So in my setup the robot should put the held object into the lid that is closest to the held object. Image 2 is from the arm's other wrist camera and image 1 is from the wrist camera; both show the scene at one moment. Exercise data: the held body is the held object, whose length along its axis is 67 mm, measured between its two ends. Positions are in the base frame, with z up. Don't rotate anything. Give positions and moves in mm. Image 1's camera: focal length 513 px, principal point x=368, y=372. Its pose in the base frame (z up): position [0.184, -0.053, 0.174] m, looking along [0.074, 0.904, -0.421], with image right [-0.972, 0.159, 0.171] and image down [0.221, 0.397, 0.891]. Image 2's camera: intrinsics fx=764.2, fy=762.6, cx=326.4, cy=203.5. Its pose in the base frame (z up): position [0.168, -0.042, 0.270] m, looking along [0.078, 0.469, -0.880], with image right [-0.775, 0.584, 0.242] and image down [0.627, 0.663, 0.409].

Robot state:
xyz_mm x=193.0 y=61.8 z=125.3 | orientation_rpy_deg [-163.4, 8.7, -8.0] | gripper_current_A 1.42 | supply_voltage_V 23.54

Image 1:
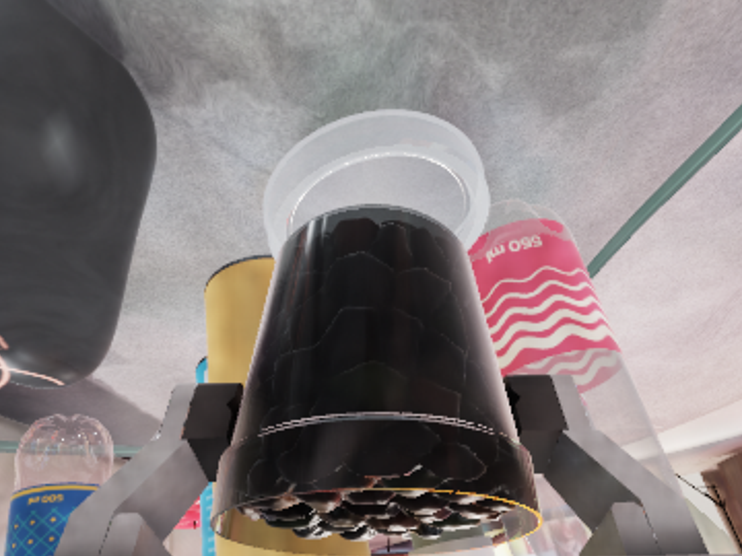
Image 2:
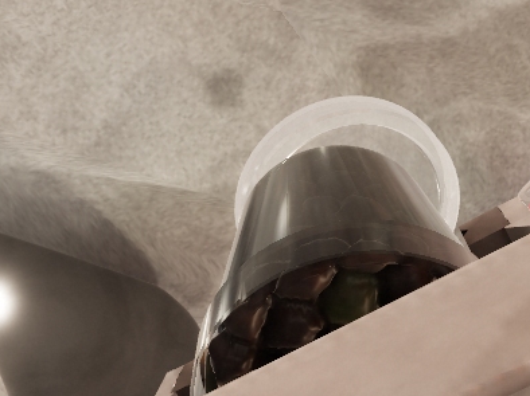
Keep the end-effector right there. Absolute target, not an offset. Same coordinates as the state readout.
x=193.0 y=61.8 z=125.3
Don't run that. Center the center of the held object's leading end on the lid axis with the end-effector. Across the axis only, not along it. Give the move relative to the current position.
x=-4.6 y=14.8 z=0.0
